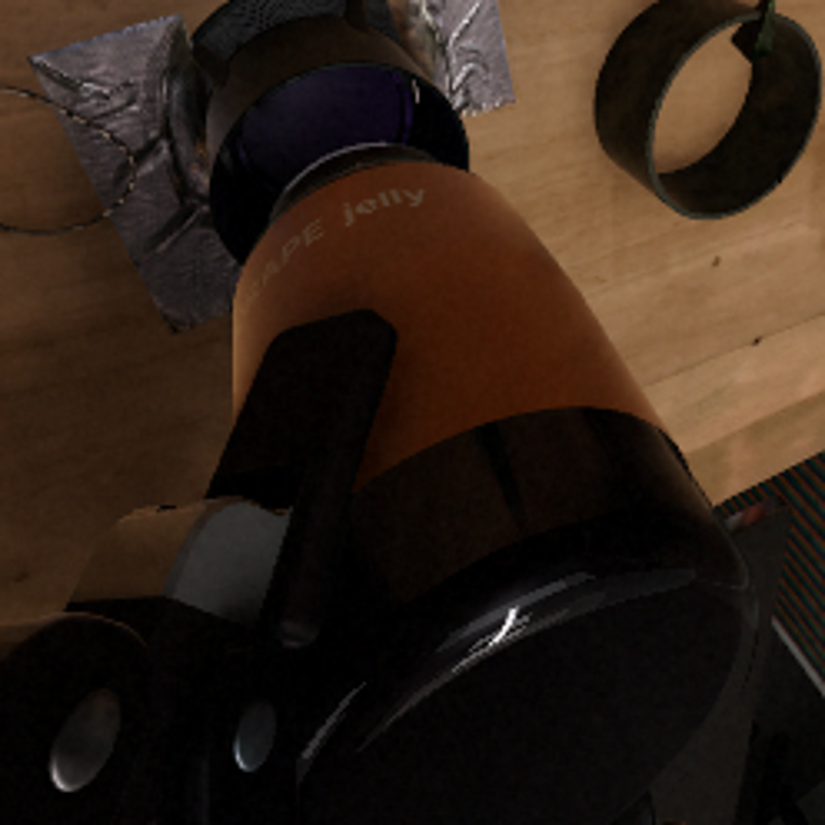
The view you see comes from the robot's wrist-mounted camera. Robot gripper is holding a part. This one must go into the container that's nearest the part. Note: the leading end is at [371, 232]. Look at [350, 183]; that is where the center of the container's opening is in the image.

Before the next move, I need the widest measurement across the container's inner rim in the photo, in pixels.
256 px

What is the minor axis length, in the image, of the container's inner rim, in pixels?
214 px

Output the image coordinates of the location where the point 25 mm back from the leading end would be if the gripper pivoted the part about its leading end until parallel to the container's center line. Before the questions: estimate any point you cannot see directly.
[393, 284]

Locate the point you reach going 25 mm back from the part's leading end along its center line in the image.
[387, 288]

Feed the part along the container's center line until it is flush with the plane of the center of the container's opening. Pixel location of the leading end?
[354, 192]

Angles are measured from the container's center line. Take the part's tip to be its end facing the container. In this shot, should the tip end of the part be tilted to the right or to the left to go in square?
It should be tilted to the left.

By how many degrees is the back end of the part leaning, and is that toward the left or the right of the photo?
4°, toward the left.

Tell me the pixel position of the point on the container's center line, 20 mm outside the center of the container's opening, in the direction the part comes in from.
[364, 216]

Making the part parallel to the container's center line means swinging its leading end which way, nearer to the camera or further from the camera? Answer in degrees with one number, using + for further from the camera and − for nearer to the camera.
1

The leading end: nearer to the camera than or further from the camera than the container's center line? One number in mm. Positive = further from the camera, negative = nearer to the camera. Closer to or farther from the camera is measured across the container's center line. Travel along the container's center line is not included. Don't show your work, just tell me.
3

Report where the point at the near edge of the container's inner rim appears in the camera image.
[305, 77]

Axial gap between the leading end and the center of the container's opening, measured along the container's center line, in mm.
24 mm
